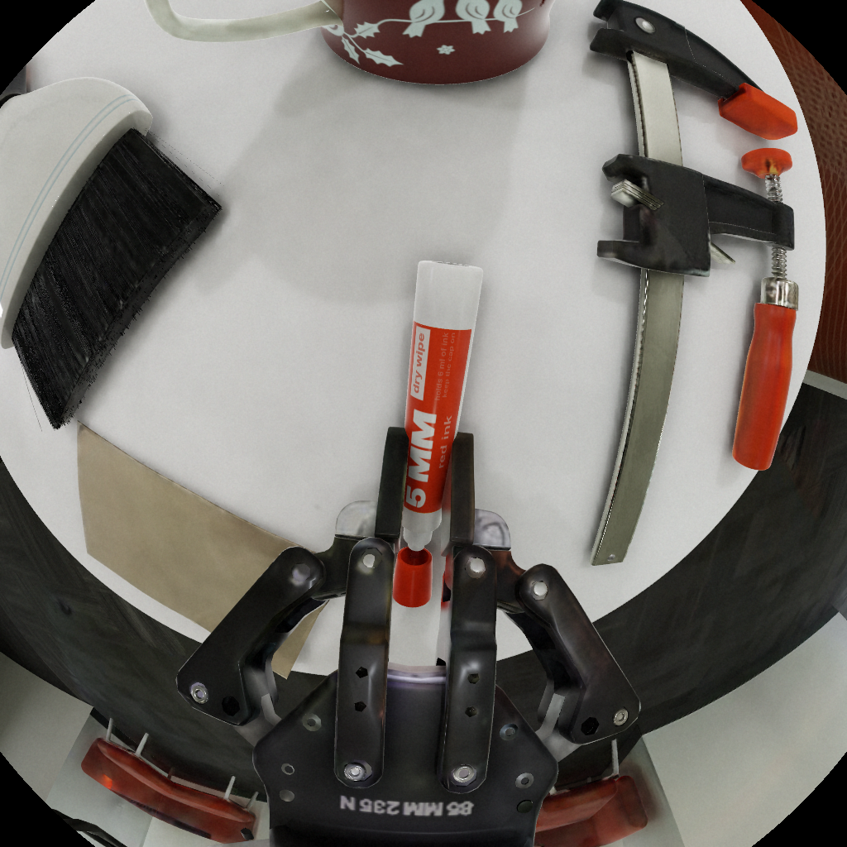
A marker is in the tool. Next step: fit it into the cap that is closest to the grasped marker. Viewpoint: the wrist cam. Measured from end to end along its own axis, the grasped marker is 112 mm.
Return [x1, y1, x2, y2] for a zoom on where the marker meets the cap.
[330, 490, 440, 600]
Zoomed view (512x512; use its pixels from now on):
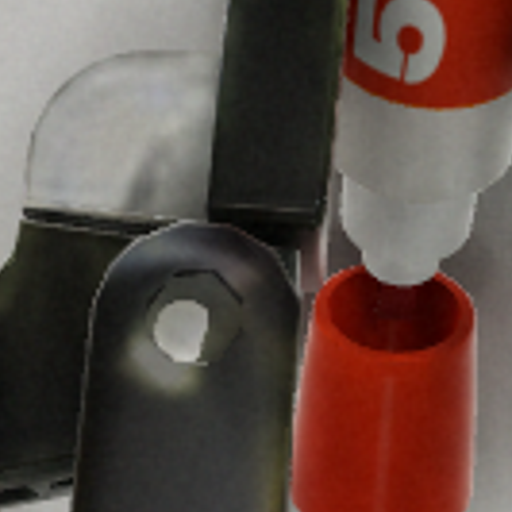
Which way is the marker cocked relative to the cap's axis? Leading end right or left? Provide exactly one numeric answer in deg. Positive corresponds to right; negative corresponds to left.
-2
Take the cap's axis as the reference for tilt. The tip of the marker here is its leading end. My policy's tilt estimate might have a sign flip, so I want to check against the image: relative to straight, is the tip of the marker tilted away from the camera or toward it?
The tip is tilted away from the camera.
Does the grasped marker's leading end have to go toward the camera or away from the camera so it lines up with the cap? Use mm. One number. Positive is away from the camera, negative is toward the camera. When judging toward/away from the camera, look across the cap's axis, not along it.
1.7
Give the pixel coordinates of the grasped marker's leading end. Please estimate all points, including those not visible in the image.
(394, 307)
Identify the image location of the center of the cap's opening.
(394, 309)
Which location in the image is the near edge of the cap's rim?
(390, 352)
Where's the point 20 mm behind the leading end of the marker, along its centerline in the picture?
(415, 147)
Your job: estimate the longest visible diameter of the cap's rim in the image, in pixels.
132
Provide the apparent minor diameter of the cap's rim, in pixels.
84
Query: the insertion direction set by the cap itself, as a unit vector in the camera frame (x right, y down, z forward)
[-0.08, 0.94, 0.34]
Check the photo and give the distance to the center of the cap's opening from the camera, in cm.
15.9 cm
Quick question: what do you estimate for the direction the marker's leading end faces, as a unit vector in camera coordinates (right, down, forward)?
[-0.10, 0.88, 0.46]
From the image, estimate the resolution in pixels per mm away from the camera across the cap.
7.0
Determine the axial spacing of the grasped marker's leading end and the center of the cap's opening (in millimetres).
1.7
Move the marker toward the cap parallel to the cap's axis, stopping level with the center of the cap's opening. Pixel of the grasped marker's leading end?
(393, 321)
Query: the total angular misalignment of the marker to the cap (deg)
8
